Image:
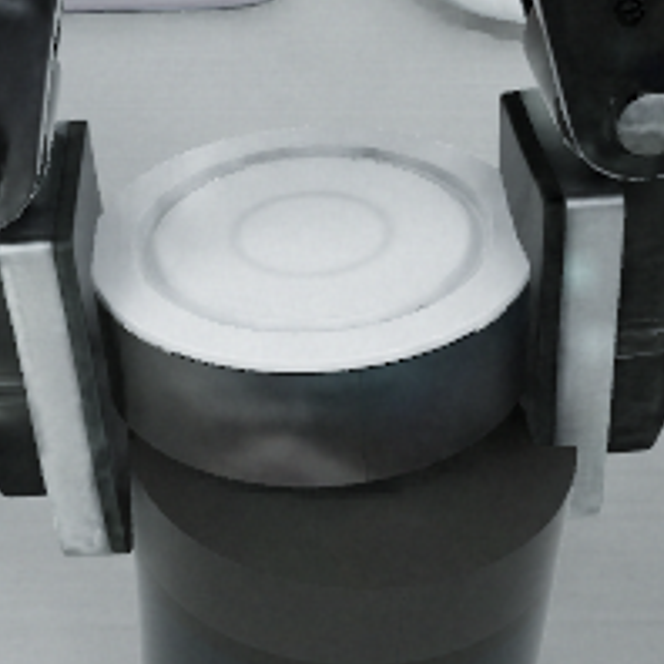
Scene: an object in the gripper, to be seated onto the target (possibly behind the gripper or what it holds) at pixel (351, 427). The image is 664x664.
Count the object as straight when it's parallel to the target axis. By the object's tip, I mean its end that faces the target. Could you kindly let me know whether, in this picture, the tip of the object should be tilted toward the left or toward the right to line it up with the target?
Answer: The tip should be tilted toward the left.

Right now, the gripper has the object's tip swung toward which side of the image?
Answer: Right

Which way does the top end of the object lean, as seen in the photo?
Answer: Left

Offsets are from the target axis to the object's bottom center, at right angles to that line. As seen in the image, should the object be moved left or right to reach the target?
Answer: Right

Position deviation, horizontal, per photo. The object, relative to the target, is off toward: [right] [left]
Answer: Left

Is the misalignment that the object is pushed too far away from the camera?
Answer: Yes

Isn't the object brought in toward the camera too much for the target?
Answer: No

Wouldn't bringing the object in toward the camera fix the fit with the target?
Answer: Yes
